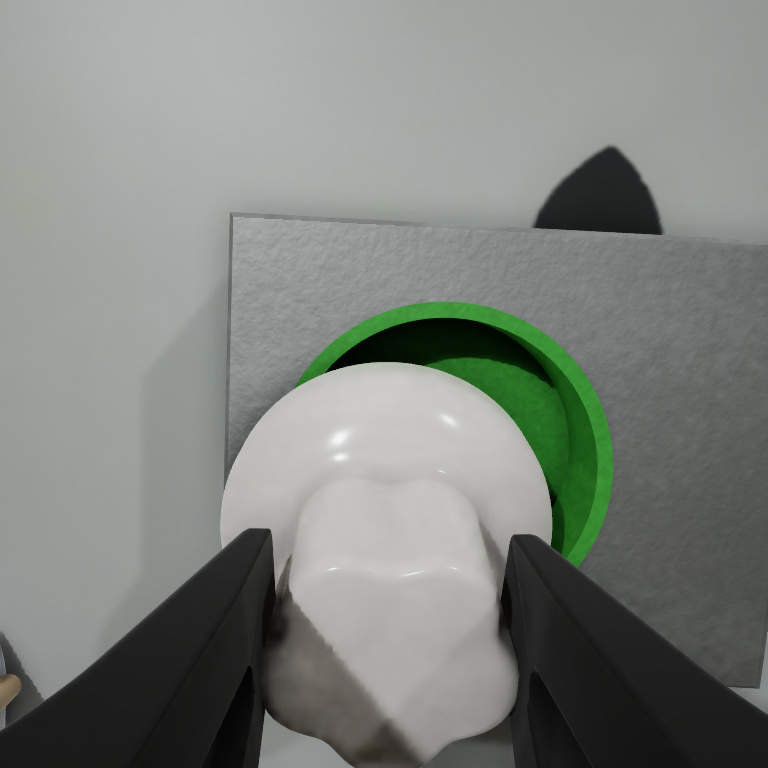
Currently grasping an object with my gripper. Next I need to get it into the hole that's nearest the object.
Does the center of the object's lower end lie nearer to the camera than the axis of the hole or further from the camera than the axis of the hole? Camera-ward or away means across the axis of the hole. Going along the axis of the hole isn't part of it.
Further
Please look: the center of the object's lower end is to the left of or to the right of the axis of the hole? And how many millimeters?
Left, 10 mm
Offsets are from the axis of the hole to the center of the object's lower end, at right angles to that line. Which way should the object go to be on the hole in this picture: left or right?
right
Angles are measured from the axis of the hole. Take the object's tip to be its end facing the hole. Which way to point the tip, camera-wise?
Away from the camera.
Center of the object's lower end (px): (386, 511)
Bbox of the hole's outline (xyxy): [288, 317, 597, 618]
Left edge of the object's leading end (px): (233, 530)
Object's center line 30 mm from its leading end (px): (388, 635)
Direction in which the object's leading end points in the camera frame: [-0.01, -0.29, 0.96]
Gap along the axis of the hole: 5 mm
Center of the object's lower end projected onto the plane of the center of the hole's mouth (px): (386, 501)
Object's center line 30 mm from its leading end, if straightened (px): (384, 596)
